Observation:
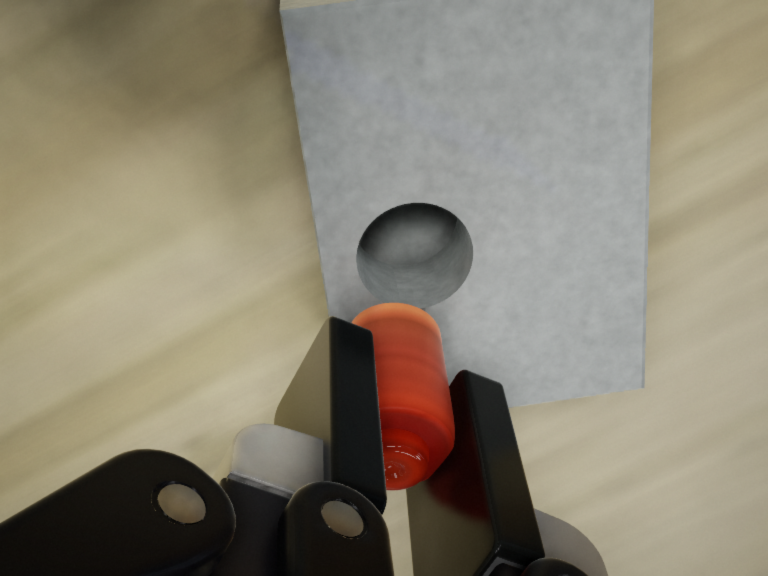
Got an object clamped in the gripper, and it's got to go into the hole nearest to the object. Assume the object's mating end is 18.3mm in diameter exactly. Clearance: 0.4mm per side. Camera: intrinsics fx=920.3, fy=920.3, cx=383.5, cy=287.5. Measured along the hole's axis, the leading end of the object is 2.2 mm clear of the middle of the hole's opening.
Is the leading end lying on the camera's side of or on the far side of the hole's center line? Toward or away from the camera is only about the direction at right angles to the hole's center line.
far side
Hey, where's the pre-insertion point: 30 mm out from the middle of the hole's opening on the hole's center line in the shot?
(440, 353)
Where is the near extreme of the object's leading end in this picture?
(383, 301)
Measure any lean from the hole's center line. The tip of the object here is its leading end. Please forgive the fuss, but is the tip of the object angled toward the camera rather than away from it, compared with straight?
Yes
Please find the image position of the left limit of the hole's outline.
(357, 270)
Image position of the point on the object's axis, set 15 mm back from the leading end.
(392, 403)
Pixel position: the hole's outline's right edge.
(472, 244)
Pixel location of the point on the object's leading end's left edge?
(347, 341)
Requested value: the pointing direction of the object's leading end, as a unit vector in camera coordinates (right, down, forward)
[0.02, -0.65, 0.76]
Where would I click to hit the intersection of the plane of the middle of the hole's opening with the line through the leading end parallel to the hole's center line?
(392, 329)
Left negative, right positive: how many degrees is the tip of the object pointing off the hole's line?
8.6°
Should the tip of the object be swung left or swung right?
It should be swung left.
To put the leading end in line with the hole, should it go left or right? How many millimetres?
right, 6.3 mm
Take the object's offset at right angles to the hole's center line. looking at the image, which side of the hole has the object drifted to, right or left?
left
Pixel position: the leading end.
(394, 336)
